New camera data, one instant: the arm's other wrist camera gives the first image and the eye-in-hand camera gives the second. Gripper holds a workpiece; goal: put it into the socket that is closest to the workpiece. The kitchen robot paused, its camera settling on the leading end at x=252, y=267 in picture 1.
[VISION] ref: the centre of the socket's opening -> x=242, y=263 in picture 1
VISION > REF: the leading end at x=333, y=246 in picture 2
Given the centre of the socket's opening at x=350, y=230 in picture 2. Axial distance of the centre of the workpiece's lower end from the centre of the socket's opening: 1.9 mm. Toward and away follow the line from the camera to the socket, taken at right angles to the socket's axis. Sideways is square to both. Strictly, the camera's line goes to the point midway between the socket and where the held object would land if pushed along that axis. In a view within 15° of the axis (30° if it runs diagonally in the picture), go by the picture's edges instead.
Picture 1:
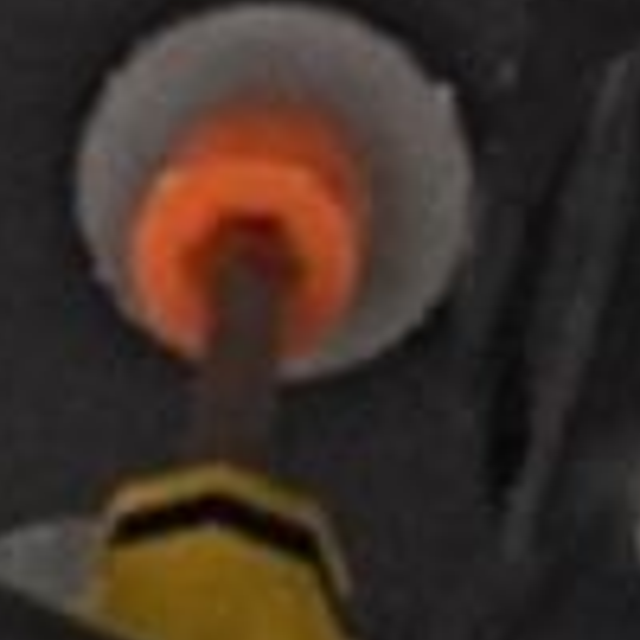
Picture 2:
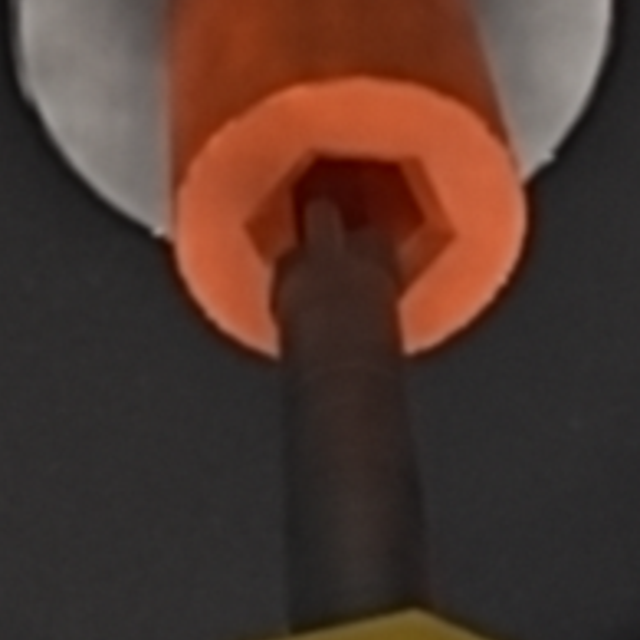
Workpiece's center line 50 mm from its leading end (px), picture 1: x=224, y=487
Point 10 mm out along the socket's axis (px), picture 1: x=231, y=288
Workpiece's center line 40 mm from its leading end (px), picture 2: x=355, y=536
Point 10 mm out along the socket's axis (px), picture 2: x=362, y=309
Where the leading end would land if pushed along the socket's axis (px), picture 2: x=331, y=232
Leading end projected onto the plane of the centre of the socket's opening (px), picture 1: x=254, y=262
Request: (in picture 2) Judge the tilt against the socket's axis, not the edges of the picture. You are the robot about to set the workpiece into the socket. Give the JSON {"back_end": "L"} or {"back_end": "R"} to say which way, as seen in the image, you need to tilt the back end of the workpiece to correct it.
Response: {"back_end": "R"}
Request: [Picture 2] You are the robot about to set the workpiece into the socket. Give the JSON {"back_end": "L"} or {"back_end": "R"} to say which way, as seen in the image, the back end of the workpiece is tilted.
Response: {"back_end": "L"}
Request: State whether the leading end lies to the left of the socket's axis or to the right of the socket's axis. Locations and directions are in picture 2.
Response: Left
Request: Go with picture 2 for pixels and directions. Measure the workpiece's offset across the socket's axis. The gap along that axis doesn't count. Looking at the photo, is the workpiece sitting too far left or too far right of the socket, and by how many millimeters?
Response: Too far left, 2 mm
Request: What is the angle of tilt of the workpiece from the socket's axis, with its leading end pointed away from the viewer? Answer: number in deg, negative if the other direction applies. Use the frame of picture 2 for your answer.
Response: +10.3
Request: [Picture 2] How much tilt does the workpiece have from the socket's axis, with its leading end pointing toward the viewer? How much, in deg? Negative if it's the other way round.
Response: -10.3
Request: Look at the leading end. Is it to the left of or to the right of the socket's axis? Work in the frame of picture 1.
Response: Right
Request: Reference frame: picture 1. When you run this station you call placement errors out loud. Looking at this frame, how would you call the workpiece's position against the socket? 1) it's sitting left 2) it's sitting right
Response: 2
